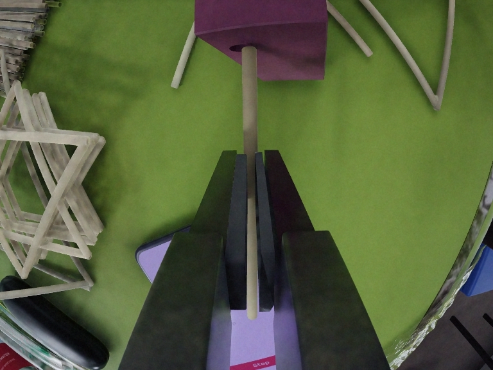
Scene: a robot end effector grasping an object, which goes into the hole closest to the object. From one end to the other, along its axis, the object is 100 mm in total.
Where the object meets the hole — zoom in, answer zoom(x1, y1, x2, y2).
zoom(180, 0, 320, 140)
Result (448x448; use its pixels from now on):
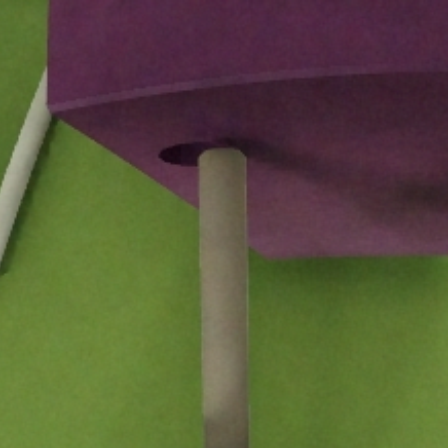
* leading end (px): [221, 151]
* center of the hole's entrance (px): [200, 154]
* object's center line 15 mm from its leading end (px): [224, 314]
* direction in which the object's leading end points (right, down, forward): [-0.02, -0.95, -0.32]
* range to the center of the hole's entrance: 8.0 cm
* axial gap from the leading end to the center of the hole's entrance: 1.2 mm
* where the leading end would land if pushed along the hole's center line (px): [221, 139]

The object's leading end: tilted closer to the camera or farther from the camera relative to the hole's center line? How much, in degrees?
5° closer

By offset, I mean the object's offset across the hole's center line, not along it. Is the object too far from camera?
No

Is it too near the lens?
Yes
